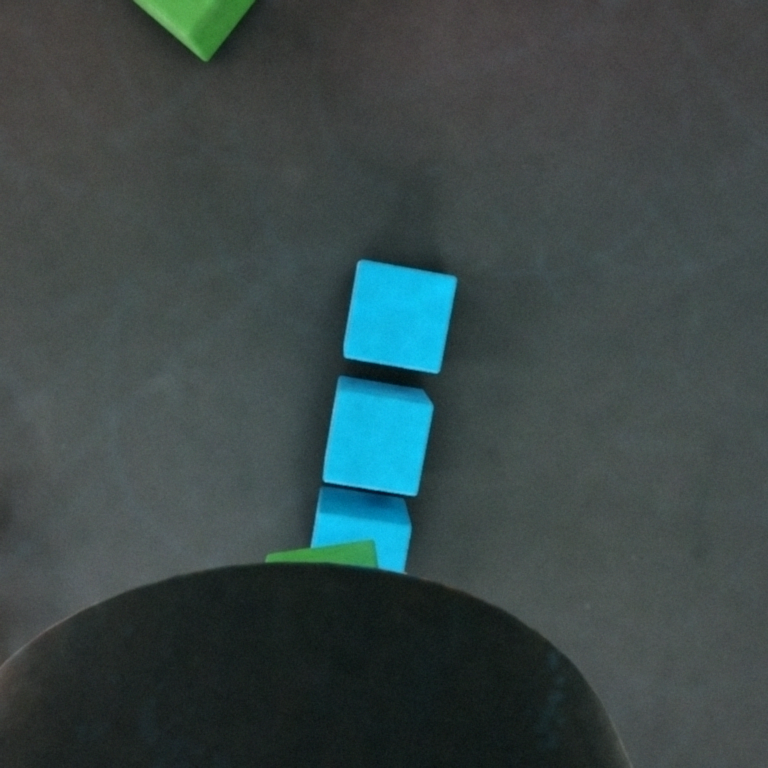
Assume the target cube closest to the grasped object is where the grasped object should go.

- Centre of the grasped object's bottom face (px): [328, 596]
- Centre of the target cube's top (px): [357, 563]
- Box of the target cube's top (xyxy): [303, 511, 412, 614]
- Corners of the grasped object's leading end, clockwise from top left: [266, 553], [374, 537], [389, 638], [283, 655]
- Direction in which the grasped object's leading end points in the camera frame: [-0.05, -0.13, 0.99]
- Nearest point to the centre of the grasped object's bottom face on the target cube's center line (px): [359, 605]
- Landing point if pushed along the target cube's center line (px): [330, 556]

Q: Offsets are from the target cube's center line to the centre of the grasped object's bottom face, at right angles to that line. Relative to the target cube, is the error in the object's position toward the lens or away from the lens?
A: Toward the lens

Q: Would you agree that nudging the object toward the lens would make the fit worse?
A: Yes

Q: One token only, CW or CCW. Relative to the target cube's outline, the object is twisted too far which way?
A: CCW
